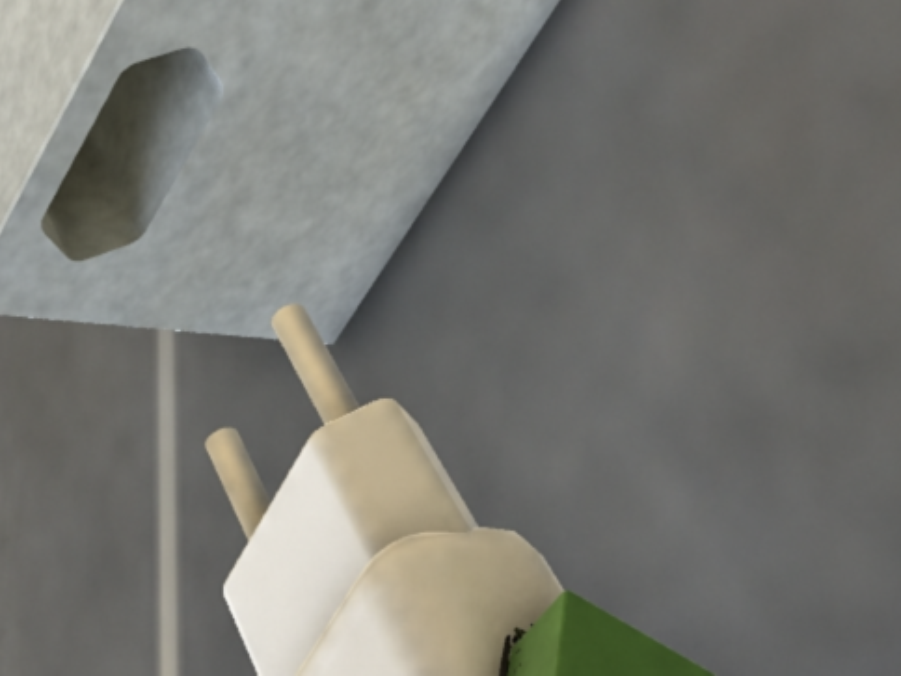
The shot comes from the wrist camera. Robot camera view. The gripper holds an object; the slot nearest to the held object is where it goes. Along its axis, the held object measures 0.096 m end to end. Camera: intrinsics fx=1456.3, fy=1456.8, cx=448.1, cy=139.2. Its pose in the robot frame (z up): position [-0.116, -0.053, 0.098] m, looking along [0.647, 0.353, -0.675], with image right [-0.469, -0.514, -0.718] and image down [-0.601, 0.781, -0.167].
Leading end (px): (254, 379)
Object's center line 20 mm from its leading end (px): (328, 527)
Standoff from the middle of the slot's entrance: 33 mm
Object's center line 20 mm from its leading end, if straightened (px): (332, 524)
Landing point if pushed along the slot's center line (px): (150, 187)
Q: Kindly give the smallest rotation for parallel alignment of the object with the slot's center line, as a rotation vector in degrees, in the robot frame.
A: [0, -1, 1]
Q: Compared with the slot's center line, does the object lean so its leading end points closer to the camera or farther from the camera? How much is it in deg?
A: 0°
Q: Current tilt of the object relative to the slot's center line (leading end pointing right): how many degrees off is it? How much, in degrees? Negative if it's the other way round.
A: 1
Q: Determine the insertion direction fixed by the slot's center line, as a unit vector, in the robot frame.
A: [1.00, 0.00, 0.00]
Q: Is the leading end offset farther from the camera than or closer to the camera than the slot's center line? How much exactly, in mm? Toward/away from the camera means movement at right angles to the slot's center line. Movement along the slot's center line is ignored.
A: 6 mm farther
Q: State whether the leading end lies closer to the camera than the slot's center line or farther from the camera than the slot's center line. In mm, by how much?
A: 6 mm farther
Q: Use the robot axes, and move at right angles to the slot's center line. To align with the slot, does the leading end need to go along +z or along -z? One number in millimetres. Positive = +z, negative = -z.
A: 4
